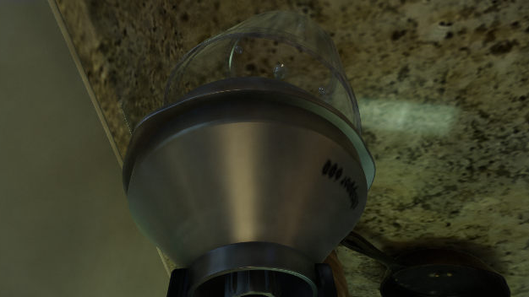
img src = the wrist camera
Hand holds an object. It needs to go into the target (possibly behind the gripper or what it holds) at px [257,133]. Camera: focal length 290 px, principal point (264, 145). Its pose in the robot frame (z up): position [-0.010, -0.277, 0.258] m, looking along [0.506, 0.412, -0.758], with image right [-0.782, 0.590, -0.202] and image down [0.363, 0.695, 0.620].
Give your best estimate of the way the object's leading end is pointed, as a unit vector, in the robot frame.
[0.20, -0.17, -0.97]
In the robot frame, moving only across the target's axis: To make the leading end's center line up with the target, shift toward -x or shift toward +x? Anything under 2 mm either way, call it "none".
-x
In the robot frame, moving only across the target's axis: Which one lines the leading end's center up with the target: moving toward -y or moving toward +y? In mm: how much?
-y, 5.9 mm
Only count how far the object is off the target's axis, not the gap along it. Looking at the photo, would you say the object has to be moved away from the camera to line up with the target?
No
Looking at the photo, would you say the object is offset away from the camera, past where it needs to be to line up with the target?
Yes
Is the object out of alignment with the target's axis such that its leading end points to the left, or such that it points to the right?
Left
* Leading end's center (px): (249, 161)
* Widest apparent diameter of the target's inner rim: 196 px
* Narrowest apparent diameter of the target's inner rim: 155 px
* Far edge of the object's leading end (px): (230, 217)
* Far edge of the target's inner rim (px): (236, 191)
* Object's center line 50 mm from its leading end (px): (251, 228)
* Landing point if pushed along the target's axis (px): (256, 142)
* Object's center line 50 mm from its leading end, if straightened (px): (226, 225)
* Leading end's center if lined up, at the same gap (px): (250, 152)
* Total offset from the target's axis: 8.0 mm
